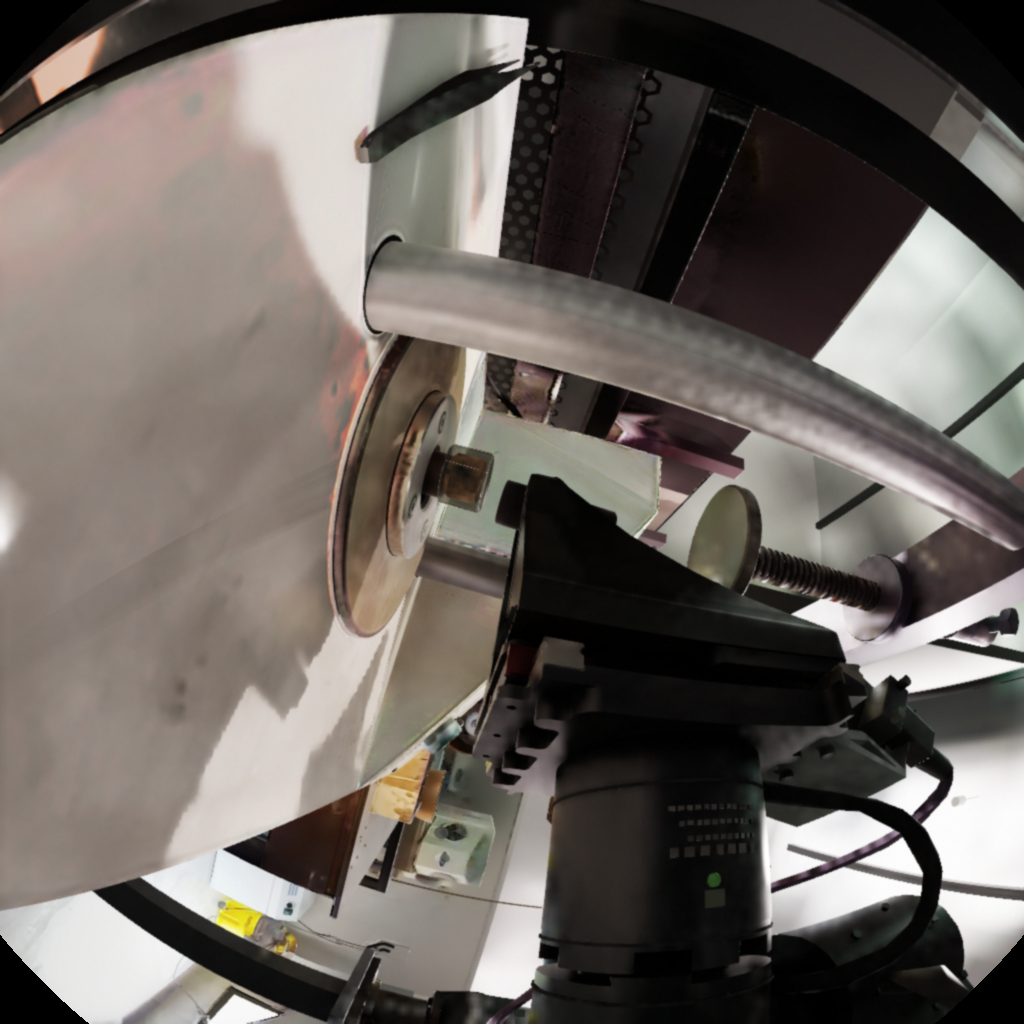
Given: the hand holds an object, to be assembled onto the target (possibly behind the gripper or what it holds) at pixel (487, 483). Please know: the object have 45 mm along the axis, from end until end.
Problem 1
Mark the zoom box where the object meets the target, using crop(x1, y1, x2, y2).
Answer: crop(420, 420, 560, 560)
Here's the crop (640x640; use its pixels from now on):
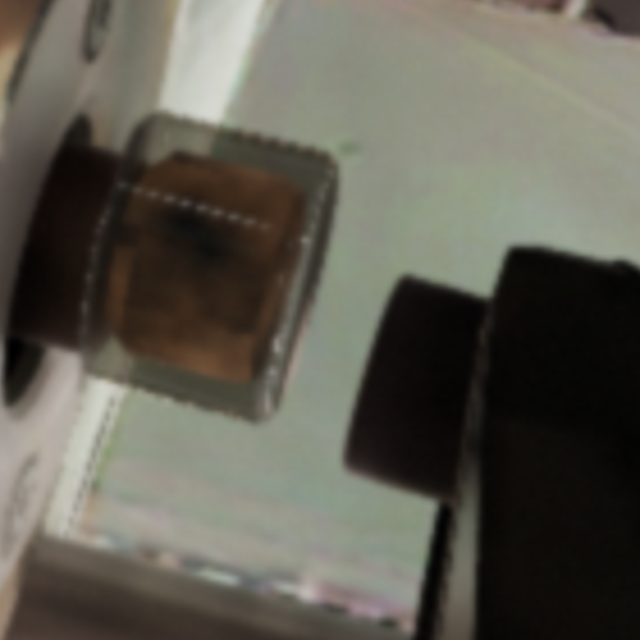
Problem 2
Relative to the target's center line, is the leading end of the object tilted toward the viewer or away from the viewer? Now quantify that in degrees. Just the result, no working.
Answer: Away, 1.5°
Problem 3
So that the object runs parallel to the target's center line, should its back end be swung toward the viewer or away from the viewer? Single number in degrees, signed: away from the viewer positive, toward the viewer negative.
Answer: 1.5
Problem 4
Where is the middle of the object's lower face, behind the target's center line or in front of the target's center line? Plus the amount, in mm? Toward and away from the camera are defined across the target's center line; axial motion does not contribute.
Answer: Unclear from this view: probably between 13.0 mm in front and 7.0 mm behind. A closer look or another angle would help.
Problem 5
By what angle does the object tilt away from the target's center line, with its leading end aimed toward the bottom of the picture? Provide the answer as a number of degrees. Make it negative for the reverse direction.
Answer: -1.9
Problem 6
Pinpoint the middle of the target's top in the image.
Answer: (307, 292)
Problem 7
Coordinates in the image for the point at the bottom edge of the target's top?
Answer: (271, 426)
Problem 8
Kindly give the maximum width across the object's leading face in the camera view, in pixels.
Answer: 207 px
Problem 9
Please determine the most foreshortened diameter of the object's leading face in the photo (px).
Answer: 14 px
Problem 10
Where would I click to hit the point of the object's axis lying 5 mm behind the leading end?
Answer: (425, 389)
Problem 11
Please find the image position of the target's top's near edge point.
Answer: (295, 286)
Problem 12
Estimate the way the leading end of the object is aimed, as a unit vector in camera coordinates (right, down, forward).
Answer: [-0.96, -0.29, 0.04]
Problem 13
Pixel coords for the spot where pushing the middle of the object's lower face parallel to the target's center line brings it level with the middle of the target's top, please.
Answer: (288, 350)
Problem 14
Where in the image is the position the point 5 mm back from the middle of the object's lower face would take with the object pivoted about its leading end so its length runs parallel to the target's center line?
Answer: (426, 387)
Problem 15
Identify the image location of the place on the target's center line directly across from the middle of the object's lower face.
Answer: (387, 313)
